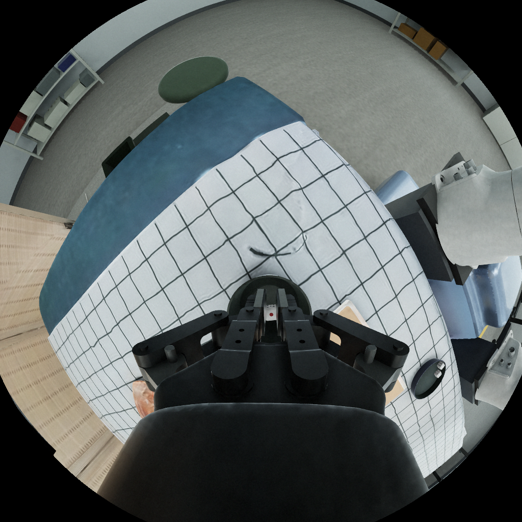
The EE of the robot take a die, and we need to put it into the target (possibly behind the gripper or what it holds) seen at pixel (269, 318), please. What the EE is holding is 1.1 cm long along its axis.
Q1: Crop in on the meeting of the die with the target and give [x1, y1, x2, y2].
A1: [220, 190, 410, 380]
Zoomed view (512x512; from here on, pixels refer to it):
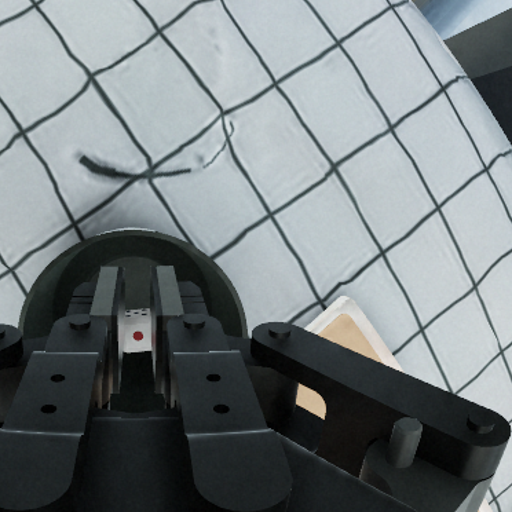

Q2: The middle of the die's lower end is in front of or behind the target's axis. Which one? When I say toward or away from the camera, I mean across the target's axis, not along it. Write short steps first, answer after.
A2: Leading end at [138, 324], target at [132, 345]
Gap along the axis ≈ 0.7 mm
Pushed straight in, it lands at [138, 324]
Its miss has a component of 21.4 px toward the viewer
Scale that way ≈ 2.97 px/mm
Offset = 21.4 / 2.97 = 7.2 mm
So: in front

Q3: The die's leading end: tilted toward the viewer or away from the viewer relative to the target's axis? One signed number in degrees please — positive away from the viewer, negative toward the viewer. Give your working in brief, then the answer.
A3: If it were straight, the die would be seen about 15° from end-on
It's seen about 18° from end-on
Its tail end leans 18 - 15 = 3° away from the viewer, so its leading end points toward the viewer
So: -3

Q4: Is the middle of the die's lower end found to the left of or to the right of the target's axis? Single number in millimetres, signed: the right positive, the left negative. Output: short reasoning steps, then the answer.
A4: Leading end at [138, 324], target at [132, 345]
Gap along the axis ≈ 0.7 mm
Pushed straight in, it lands at [138, 324]
Its miss has a component of 6.6 px to the right
Scale that way ≈ 3.12 px/mm
Offset = 6.6 / 3.12 = 2.1 mm
So: +2.1

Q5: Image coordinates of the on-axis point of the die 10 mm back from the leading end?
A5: [138, 334]

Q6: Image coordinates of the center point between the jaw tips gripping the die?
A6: [137, 305]

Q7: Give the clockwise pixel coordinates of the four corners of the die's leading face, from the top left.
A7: [119, 310], [153, 306], [157, 339], [123, 342]

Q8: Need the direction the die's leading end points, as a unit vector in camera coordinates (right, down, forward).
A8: [0.06, -0.05, 1.00]

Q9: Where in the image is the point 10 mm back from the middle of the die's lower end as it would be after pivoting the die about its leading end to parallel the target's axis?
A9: [138, 333]
